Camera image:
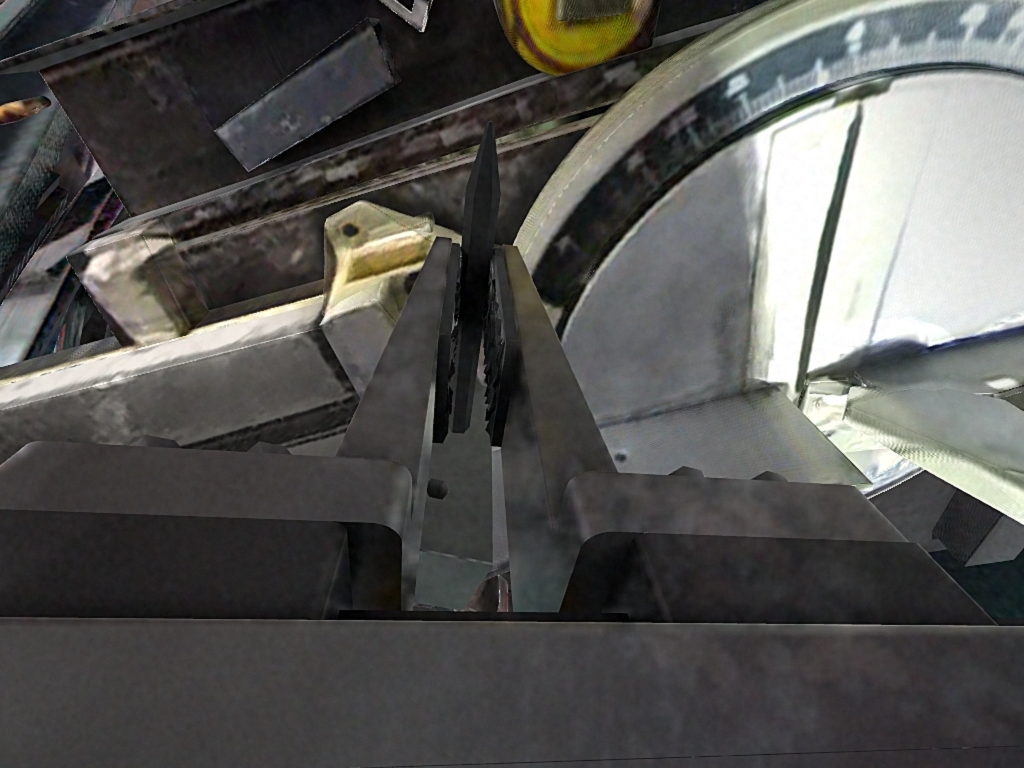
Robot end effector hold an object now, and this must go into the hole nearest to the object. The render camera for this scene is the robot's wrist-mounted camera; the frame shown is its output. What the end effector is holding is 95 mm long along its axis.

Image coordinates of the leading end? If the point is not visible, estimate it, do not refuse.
(458, 426)

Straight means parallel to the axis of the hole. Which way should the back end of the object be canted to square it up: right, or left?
It should be canted right.

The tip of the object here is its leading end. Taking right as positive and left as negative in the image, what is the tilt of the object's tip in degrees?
12°

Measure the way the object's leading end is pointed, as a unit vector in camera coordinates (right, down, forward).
[-0.15, 0.70, 0.69]

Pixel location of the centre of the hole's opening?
(436, 488)

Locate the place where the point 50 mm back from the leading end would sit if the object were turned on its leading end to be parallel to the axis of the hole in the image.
(515, 304)

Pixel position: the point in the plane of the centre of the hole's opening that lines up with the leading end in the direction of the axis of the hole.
(431, 483)

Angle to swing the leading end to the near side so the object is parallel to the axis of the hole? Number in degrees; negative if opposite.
11

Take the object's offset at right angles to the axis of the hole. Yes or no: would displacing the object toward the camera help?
Yes

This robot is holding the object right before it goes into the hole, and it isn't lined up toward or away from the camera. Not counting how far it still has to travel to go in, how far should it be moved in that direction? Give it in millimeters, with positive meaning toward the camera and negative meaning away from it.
+2 mm

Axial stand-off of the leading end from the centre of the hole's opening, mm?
31 mm

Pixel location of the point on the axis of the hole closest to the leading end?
(464, 432)
